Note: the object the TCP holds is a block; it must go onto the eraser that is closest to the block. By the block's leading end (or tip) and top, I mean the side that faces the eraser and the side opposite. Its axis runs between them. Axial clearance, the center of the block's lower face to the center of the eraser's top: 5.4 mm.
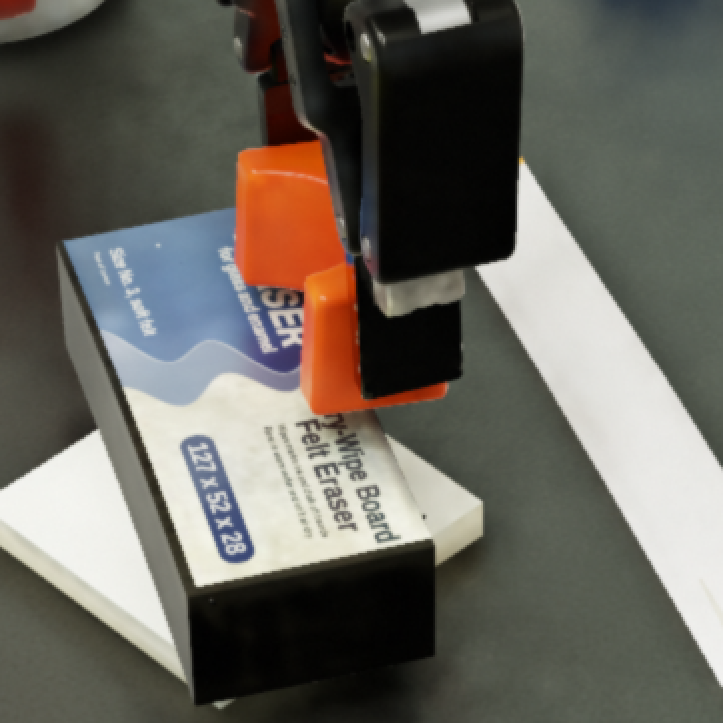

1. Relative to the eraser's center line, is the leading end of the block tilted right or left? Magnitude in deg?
Left, 5 deg
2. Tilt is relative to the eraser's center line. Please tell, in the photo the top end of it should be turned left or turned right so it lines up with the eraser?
left
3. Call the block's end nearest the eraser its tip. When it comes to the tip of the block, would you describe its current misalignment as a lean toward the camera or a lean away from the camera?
Toward
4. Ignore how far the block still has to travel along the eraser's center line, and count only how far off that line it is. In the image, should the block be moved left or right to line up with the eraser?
Left
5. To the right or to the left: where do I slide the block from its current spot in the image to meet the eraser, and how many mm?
To the left, 21.8 mm
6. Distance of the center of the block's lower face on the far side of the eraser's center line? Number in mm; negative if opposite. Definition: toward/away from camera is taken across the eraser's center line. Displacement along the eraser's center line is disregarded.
+9.1
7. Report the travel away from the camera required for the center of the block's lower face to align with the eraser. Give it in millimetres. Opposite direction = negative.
-9.1
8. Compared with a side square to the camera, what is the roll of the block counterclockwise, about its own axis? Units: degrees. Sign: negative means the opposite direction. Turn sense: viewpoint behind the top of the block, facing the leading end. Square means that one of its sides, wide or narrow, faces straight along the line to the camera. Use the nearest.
+19
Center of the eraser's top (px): (237, 383)
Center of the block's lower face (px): (337, 330)
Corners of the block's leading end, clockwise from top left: (232, 264), (360, 247), (449, 401), (312, 420)
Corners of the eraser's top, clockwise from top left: (57, 239), (277, 196), (442, 548), (189, 601)
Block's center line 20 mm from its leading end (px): (341, 250)
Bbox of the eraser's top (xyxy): [57, 196, 442, 601]
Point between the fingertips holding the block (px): (365, 316)
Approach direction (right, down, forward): [0.09, 0.77, 0.64]
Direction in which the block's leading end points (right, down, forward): [0.00, 0.80, 0.59]
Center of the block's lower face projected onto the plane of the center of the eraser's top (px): (338, 350)
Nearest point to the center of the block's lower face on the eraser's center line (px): (235, 363)
